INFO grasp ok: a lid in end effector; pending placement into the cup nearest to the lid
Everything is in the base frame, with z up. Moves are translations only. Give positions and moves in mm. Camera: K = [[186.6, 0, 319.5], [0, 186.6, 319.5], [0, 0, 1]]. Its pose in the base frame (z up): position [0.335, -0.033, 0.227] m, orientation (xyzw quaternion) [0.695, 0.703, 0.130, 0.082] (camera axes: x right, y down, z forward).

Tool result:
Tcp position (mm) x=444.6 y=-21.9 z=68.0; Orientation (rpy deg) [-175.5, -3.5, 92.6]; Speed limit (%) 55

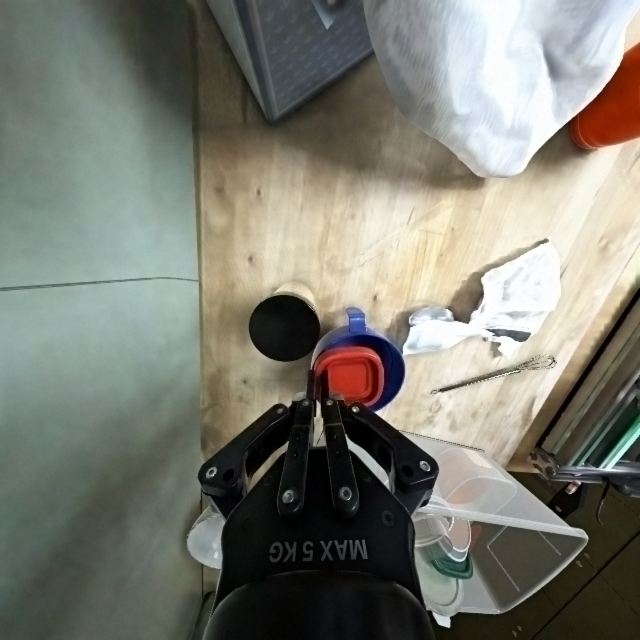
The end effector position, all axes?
x=444.6 y=-21.9 z=68.0
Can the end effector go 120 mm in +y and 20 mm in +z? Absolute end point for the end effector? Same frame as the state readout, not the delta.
x=444.6 y=98.1 z=88.0
